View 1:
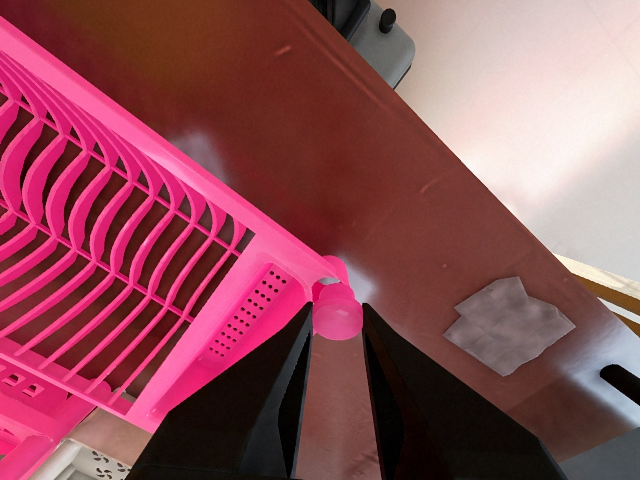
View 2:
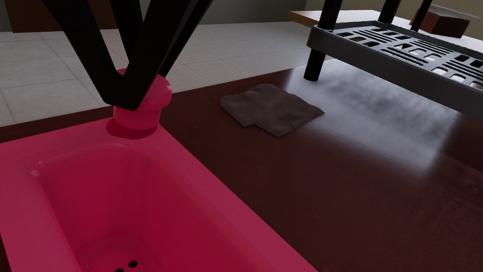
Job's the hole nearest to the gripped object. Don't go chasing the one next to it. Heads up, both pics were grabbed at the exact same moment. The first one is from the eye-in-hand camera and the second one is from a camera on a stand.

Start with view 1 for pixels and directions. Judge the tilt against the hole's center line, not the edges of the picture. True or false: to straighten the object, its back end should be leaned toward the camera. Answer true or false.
true
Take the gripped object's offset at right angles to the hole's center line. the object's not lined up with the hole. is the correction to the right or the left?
to the left
